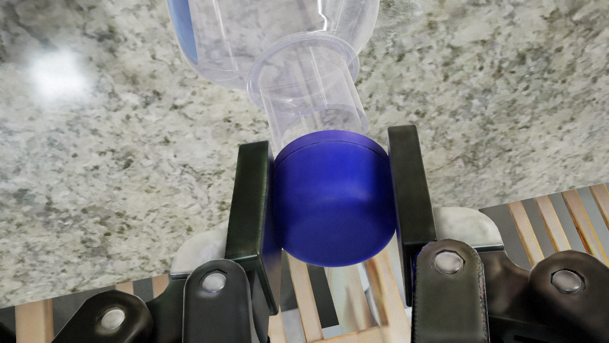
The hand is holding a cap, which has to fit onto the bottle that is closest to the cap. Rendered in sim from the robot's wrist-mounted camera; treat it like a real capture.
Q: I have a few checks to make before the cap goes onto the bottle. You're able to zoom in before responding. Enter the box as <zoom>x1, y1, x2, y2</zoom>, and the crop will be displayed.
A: <zoom>140, 20, 390, 270</zoom>
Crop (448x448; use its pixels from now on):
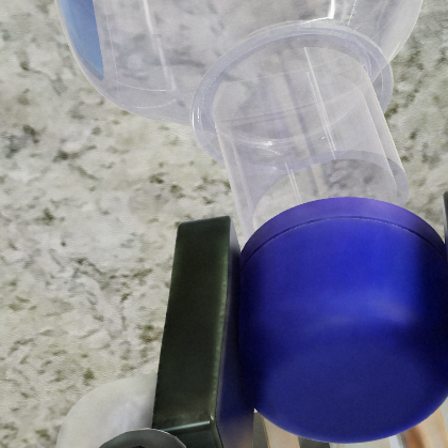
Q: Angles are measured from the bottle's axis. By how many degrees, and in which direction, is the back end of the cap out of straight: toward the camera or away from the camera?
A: 13°, toward the camera
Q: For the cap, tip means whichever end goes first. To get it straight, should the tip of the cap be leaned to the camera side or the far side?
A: Lean it 13° to the camera side.
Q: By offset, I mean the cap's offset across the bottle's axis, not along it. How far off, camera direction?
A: 3 mm too far from the camera.
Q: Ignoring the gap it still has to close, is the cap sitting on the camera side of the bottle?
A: No
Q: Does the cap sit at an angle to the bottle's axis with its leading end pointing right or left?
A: Right
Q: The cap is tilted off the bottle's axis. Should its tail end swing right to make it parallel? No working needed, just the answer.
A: Yes
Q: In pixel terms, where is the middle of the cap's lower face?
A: (343, 276)
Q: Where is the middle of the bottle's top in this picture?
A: (325, 209)
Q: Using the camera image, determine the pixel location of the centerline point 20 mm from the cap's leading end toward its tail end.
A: (349, 388)
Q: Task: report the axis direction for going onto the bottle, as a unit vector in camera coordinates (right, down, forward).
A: [-0.23, -0.81, 0.55]
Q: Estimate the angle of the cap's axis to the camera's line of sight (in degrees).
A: 46 degrees
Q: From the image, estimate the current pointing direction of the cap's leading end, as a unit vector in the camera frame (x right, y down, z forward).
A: [-0.01, -0.72, 0.70]
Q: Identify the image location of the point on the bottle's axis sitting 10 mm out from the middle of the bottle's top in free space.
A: (342, 264)
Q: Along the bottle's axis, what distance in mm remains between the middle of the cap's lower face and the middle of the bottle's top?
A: 10 mm
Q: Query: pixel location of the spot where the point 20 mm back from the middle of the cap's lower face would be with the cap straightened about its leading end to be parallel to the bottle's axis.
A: (381, 399)
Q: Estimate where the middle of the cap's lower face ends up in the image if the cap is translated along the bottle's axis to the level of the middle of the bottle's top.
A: (325, 220)
